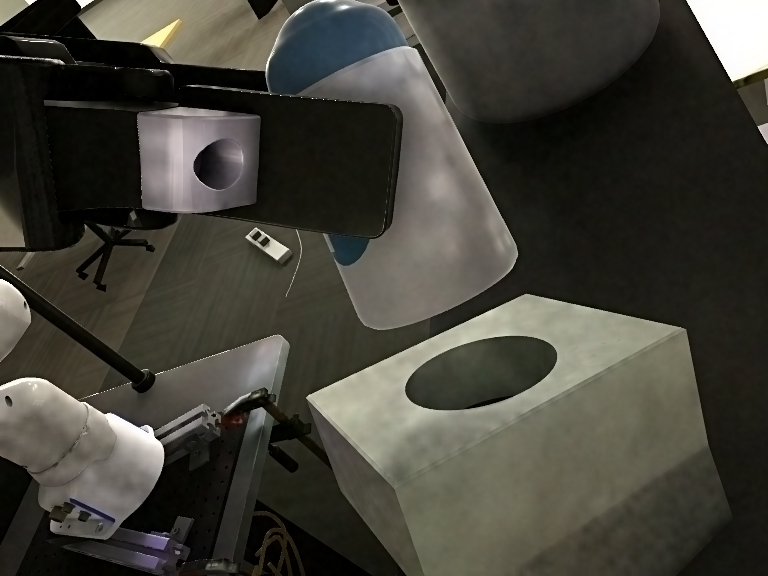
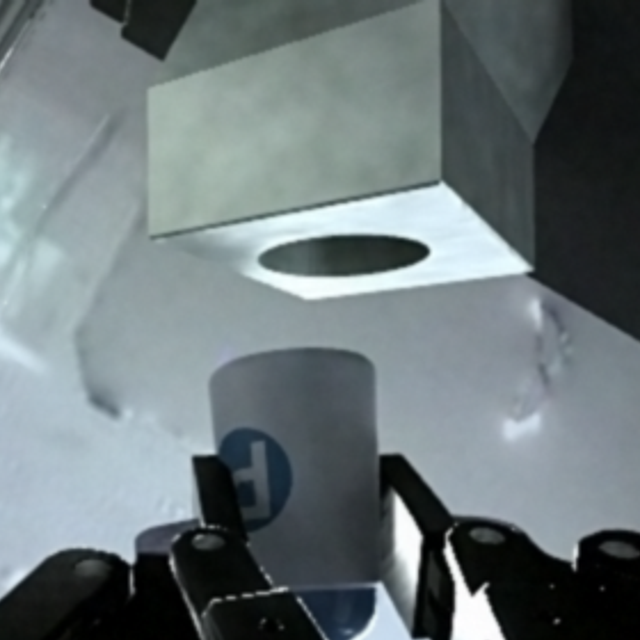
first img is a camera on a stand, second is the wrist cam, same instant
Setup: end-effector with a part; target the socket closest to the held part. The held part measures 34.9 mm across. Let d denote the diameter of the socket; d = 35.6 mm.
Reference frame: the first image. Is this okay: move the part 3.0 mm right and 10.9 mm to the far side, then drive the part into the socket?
Not yet. Tilt the part's back end 8° right and 4° to the near side, pivoting on its leading end. Then make that move, and slide it straight in.

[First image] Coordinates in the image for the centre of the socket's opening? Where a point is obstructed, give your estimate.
[479, 369]

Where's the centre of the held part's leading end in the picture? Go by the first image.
[441, 293]

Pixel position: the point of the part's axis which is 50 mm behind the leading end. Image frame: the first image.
[333, 61]

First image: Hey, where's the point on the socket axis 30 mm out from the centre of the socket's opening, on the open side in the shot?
[443, 247]

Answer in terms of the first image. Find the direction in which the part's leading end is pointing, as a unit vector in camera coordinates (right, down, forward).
[0.43, 0.89, 0.18]

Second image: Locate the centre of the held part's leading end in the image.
[290, 368]

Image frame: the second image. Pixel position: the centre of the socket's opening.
[342, 257]

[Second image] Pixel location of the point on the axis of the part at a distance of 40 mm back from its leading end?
[303, 560]

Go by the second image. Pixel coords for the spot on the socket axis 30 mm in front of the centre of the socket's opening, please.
[342, 400]

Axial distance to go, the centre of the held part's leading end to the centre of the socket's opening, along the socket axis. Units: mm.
23.4 mm

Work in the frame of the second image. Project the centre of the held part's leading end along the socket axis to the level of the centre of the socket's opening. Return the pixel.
[289, 256]

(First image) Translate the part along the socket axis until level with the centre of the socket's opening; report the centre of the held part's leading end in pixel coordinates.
[471, 393]
